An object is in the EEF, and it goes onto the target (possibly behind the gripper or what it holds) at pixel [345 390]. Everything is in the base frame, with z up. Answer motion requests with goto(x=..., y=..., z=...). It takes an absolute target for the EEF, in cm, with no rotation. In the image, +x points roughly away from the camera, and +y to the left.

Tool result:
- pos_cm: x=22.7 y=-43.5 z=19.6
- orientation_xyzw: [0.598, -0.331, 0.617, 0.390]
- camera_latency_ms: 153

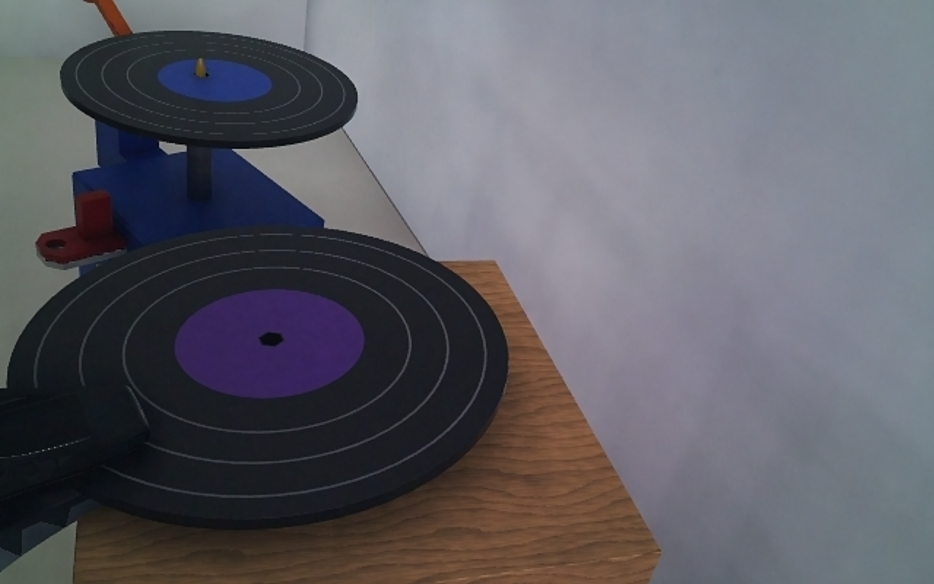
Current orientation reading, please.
[0.598, -0.331, 0.617, 0.390]
